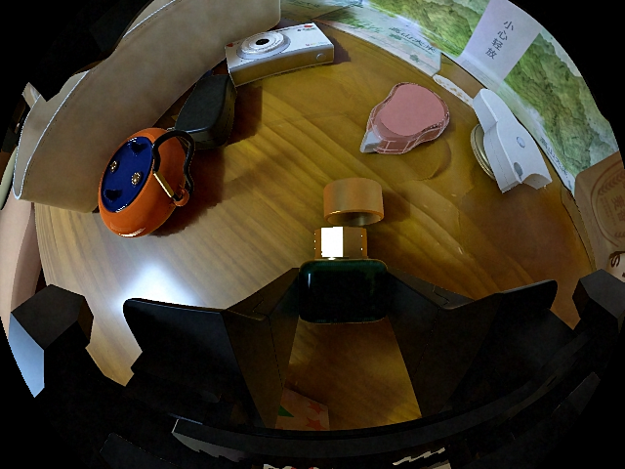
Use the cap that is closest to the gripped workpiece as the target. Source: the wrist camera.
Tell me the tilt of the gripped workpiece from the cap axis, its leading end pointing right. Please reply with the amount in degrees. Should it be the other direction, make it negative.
0
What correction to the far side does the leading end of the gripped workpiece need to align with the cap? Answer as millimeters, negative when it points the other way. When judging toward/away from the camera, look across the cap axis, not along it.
2
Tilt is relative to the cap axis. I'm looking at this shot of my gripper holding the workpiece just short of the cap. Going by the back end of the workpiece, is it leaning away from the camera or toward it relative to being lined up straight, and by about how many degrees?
Away from the camera, 5°
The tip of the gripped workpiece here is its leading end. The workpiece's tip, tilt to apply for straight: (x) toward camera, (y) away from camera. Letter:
y
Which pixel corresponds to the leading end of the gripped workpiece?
(340, 228)
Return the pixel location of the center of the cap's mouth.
(354, 219)
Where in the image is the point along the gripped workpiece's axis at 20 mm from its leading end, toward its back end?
(341, 269)
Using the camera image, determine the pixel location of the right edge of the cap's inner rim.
(380, 218)
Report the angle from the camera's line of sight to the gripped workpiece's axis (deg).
83
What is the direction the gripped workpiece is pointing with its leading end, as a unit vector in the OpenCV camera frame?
[0.00, -0.99, 0.10]
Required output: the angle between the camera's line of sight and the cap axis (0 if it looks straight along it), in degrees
75
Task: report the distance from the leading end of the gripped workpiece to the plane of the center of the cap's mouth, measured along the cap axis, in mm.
5
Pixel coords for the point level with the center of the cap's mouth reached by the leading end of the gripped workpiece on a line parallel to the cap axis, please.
(340, 218)
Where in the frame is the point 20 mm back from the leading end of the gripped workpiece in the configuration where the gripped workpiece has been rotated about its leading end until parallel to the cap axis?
(341, 269)
